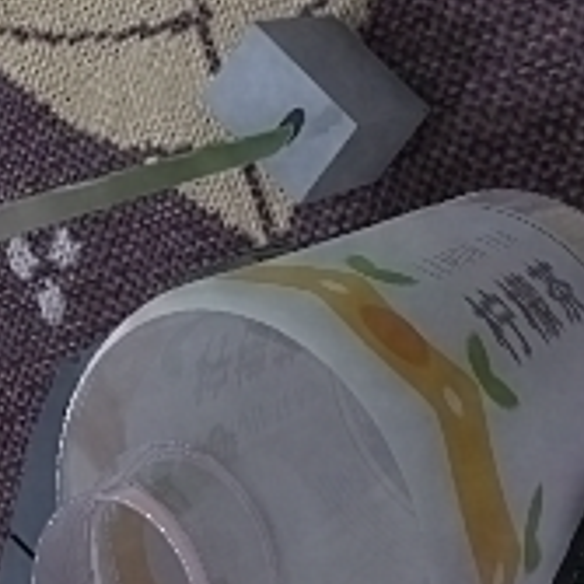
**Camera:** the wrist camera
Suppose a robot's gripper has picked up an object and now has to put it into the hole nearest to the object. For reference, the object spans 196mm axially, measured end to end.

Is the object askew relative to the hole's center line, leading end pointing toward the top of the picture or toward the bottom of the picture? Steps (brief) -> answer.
Leading end at (282, 140)
50 mm back along its center line: (146, 182)
If it were straight, that would be at (143, 171)
The difference has a component of 10.9 px toward the bottom of the picture
At about 5.9 px/mm, that's 10.9 / 5.9 = 1.8 mm
Its tail end leans asin(1.8 / 50) = 2° that way, so its leading end points toward the top of the picture
So: Up
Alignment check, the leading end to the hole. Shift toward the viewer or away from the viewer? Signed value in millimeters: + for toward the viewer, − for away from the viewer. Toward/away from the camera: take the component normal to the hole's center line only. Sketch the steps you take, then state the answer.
Leading end at (282, 140), hole at (289, 128)
Gap along the axis ≈ 9.3 mm
Pushed straight in, it lands at (303, 135)
Its miss has a component of 12.2 px toward the viewer
Scale that way ≈ 4.06 px/mm
Offset = 12.2 / 4.06 = 3.0 mm
So: -3.0
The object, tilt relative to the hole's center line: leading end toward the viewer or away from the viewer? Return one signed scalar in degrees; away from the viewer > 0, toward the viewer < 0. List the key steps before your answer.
If it were straight, the object would be seen about 30° from end-on
It's seen about 30° from end-on
Its tail end leans 30 - 30 = 0°
So: 0
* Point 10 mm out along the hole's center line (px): (266, 133)
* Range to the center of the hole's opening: 29.1 cm
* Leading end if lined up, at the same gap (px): (267, 133)
